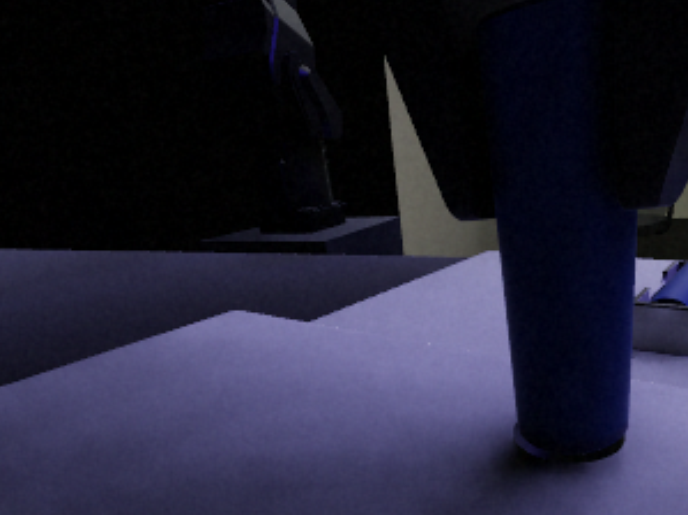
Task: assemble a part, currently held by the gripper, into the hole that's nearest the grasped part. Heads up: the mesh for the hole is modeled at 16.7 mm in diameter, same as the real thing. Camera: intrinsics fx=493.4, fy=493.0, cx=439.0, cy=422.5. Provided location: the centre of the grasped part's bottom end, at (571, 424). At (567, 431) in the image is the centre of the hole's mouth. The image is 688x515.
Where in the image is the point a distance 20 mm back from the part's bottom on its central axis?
(567, 296)
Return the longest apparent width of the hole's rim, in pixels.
112
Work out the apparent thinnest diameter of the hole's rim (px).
54
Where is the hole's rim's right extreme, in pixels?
(624, 435)
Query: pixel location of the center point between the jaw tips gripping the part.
(575, 213)
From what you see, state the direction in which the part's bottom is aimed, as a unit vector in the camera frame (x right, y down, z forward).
[0.17, 0.83, 0.53]
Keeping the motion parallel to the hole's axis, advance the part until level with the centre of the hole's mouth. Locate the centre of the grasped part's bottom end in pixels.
(570, 438)
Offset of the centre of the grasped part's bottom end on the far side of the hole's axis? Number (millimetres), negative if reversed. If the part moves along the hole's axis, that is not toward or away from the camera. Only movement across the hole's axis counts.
-2.0
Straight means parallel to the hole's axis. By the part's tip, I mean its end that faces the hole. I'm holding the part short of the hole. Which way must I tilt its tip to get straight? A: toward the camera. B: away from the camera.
A
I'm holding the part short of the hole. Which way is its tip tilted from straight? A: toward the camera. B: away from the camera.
B
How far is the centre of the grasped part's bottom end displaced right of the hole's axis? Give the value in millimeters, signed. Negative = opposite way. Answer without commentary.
0.6
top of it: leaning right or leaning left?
left
